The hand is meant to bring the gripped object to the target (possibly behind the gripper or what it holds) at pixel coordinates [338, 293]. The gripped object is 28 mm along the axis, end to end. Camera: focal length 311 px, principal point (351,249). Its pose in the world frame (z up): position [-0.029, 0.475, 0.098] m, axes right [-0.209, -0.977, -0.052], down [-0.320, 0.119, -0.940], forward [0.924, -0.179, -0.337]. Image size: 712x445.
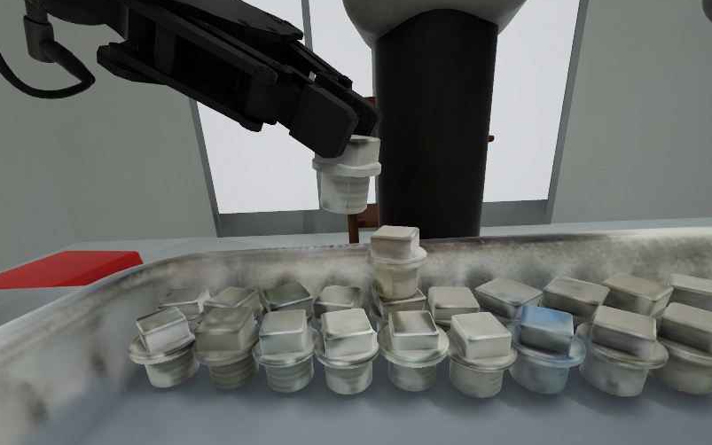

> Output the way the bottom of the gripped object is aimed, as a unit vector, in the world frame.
[0.12, 0.11, -0.99]

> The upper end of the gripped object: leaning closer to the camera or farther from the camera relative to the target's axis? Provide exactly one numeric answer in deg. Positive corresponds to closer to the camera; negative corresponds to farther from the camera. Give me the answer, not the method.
+6

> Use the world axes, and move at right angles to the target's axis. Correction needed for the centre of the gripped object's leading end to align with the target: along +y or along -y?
+y

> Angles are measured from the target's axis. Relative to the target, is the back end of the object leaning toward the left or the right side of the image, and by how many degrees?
Toward the right side, 8 degrees

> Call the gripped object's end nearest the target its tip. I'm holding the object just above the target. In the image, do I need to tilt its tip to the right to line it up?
Yes

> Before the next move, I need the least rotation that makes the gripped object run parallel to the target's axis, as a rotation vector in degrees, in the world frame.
[-7, 7, 0]
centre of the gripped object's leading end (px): (343,207)
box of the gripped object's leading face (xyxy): [320, 200, 366, 215]
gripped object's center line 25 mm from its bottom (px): (348,145)
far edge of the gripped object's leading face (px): (342,200)
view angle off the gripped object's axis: 73 deg

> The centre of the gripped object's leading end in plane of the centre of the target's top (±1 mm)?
no
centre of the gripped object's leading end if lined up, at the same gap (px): (332,207)
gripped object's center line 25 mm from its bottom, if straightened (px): (339,144)
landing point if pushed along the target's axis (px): (348,292)
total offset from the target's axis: 4.8 mm
